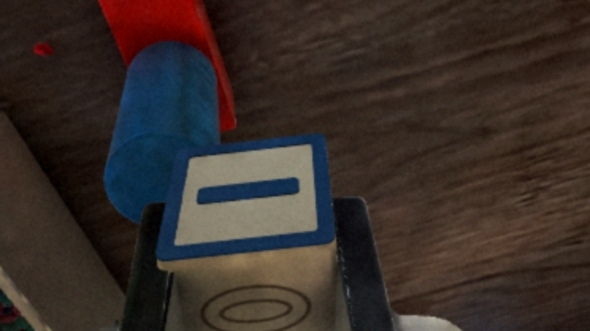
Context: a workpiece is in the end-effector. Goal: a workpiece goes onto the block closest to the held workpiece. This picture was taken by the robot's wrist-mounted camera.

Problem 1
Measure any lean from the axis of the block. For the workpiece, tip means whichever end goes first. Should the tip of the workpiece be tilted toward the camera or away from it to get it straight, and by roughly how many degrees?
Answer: Away from the camera, 7°

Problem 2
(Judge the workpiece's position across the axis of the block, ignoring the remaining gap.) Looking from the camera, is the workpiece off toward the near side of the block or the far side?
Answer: Near side

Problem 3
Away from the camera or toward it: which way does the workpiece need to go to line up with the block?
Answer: away

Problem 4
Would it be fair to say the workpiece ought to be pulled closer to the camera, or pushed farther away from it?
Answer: pushed

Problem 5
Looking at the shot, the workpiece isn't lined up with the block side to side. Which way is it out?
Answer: Right

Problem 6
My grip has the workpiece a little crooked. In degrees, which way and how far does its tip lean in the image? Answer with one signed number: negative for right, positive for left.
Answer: -3°

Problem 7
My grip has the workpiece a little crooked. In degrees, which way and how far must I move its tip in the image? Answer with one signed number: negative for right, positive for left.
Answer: 3°

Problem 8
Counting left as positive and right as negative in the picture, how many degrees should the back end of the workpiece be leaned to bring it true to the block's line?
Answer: -3°

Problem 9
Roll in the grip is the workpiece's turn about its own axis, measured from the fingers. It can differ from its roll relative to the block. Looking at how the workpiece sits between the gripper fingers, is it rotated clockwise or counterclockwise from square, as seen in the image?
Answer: Counterclockwise

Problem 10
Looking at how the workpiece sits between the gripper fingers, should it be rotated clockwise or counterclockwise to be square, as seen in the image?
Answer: Clockwise
